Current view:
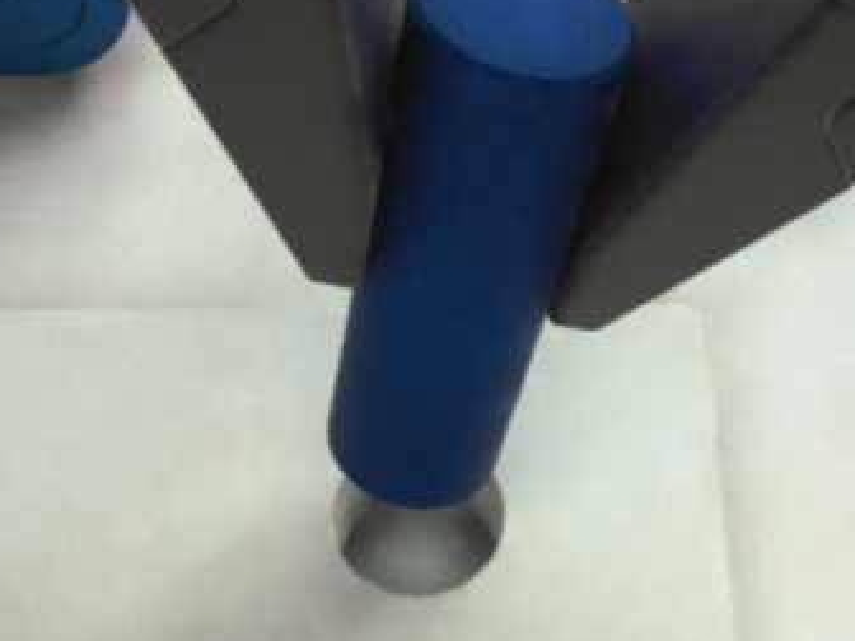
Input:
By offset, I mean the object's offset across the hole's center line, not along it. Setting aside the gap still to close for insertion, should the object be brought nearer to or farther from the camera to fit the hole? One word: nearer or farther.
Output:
nearer
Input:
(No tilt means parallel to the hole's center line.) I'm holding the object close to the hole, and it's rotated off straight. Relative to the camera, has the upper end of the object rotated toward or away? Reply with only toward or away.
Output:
away
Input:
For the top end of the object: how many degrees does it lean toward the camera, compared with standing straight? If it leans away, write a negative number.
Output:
-11°
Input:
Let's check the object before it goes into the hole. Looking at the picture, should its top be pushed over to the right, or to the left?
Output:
Left
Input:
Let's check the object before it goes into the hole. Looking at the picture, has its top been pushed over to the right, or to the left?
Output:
Right
